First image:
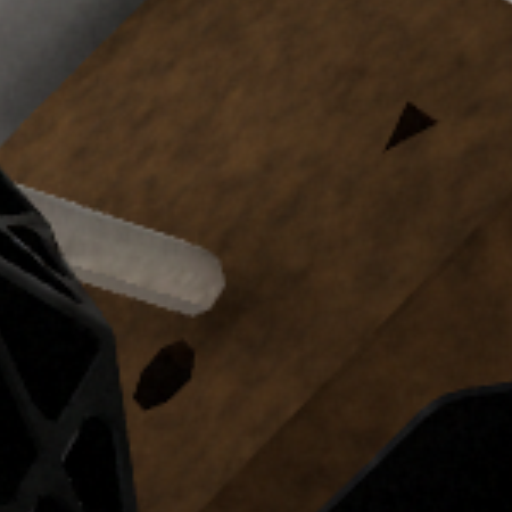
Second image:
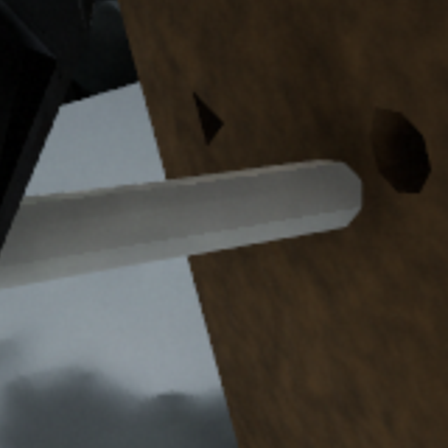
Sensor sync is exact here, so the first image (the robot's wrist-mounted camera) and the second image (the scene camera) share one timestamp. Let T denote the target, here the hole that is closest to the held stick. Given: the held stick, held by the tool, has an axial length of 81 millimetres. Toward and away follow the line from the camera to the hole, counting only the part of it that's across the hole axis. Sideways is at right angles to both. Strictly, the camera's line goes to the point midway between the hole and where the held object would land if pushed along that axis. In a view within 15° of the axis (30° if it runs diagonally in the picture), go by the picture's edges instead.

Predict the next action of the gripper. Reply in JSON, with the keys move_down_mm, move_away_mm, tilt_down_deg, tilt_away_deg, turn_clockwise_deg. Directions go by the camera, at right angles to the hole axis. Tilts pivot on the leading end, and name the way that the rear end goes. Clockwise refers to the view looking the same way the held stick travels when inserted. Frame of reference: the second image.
{"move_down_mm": -1.1, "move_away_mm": -10.2, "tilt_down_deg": 10, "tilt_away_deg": 23, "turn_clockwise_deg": 0}
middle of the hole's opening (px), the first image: (164, 374)
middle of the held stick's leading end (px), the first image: (199, 282)
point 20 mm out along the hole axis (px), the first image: (40, 257)
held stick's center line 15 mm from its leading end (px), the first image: (101, 250)
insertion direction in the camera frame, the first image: [0.63, 0.67, 0.39]
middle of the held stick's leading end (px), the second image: (333, 194)
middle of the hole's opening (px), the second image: (398, 152)
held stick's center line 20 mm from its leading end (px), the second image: (176, 216)
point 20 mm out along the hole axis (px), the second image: (200, 241)
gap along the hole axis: 1.9 mm
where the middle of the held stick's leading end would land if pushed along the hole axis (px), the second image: (350, 187)
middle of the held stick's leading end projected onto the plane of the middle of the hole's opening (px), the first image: (211, 293)
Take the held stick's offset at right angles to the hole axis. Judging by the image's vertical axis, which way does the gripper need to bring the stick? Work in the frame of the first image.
Down
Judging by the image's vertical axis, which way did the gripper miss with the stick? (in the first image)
Up
